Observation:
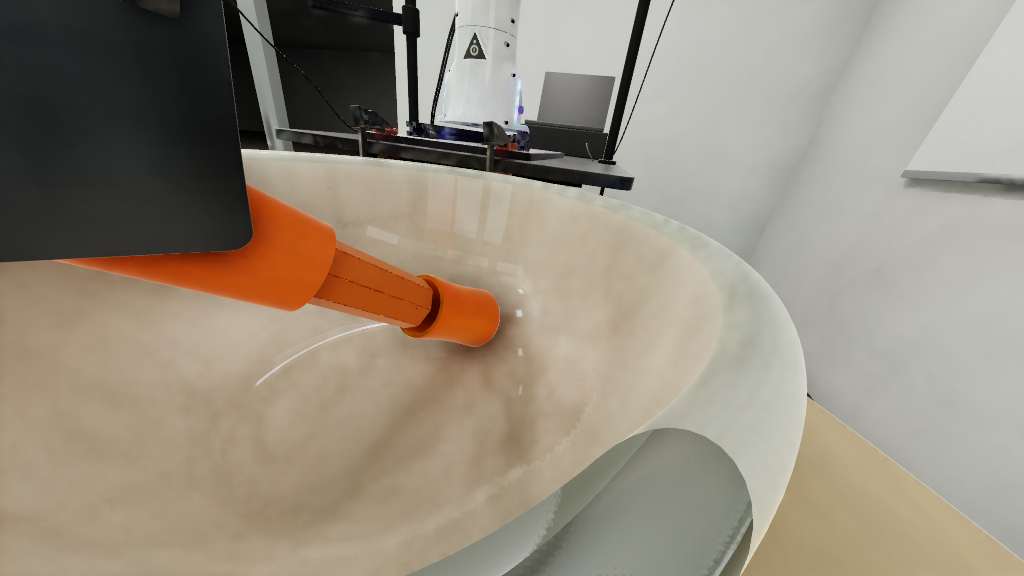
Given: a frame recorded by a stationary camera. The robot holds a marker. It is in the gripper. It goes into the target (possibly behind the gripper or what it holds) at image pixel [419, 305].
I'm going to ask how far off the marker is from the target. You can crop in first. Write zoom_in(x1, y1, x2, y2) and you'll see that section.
zoom_in(170, 80, 480, 390)
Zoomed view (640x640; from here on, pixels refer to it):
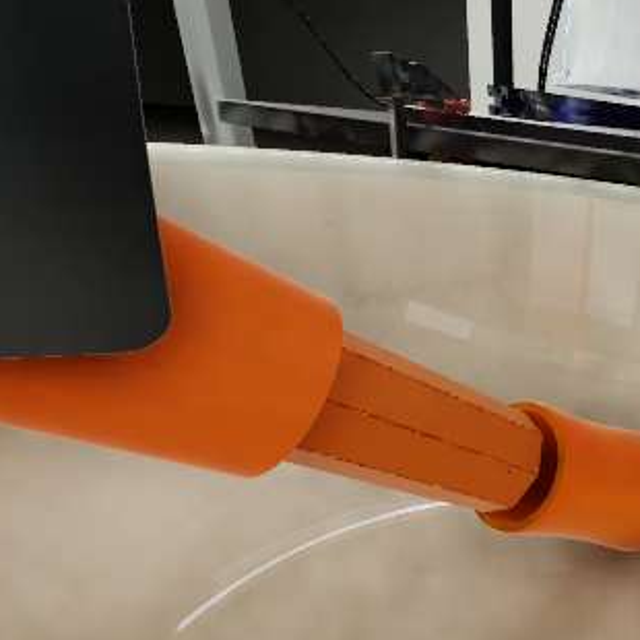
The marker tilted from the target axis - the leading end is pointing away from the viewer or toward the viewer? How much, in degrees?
toward, 2 deg
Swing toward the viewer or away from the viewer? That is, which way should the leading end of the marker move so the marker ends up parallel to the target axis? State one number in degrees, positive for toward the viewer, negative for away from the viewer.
-2
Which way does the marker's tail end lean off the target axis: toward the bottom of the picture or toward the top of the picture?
up
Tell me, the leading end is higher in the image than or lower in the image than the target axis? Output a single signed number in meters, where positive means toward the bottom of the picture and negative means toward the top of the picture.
-0.0002
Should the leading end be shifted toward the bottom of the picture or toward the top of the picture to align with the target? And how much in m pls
down, 0.0002 m
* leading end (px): [503, 461]
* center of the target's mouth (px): [514, 465]
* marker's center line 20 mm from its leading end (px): [353, 408]
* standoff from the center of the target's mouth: 0.0018 m
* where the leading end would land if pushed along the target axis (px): [514, 464]
